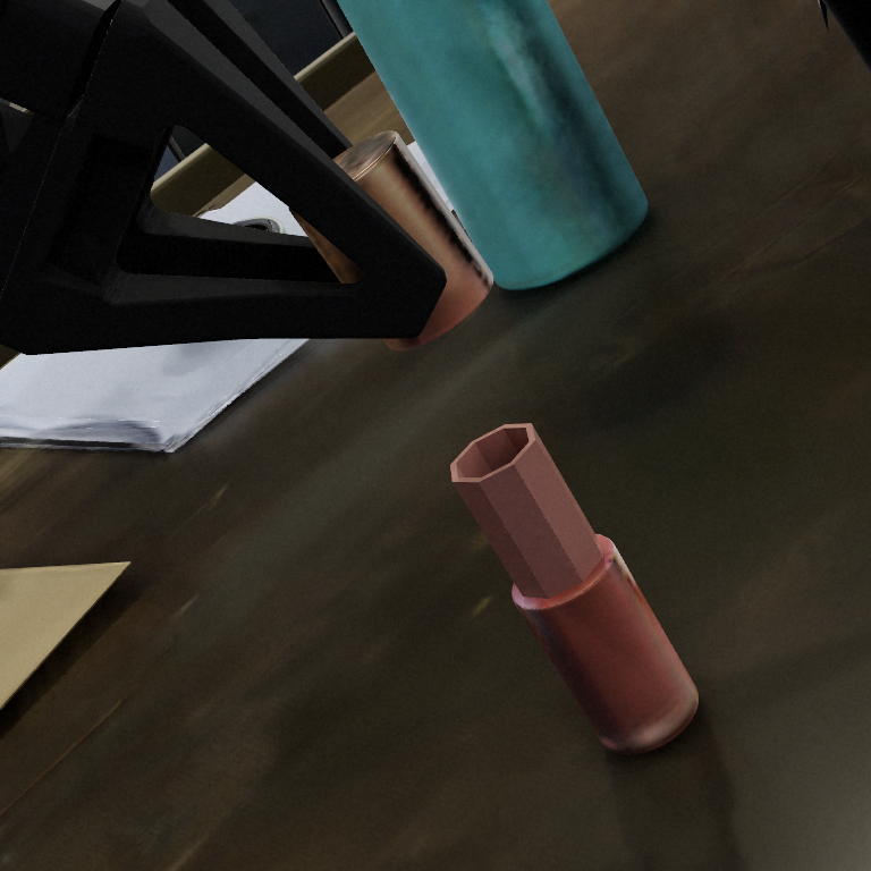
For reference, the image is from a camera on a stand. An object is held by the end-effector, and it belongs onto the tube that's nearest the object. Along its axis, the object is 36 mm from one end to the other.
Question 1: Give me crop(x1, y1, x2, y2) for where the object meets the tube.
crop(370, 220, 690, 540)
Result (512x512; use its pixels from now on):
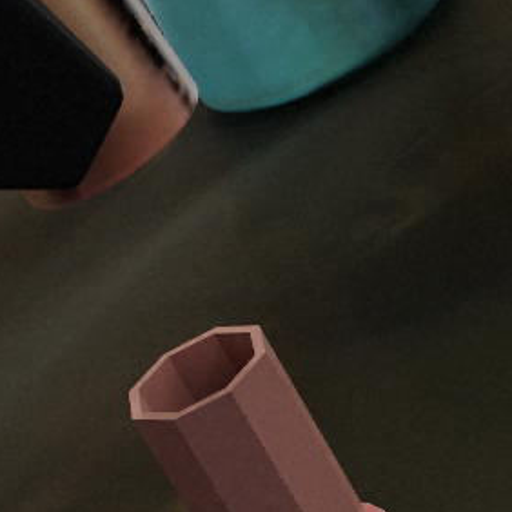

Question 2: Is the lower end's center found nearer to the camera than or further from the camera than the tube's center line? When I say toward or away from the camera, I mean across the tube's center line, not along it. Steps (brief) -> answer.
Lower end at [114, 147], tube at [195, 371]
Gap along the axis ≈ 30.2 mm
Pushed straight on, it lands at [223, 334]
Its miss has a component of 18.3 px further from the camera
Scale that way ≈ 3.17 px/mm
Offset = 18.3 / 3.17 = 5.8 mm
Answer: further

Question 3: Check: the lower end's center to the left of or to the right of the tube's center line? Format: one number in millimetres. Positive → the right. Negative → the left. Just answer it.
+5.6

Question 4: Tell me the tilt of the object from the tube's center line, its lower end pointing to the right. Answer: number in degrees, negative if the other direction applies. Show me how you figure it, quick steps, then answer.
Lower end at [114, 147]
10 mm back along its center line: [71, 85]
If it were straight, that would be at [76, 81]
The difference has a component of 6.2 px to the left
At about 7.97 px/mm, that's 6.2 / 7.97 = 0.8 mm
Its tail end leans asin(0.8 / 10) = 5° that way, so its lower end points to the right
Answer: +5

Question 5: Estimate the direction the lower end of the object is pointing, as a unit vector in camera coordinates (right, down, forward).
[0.55, 0.75, 0.38]

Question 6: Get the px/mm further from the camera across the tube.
3.2
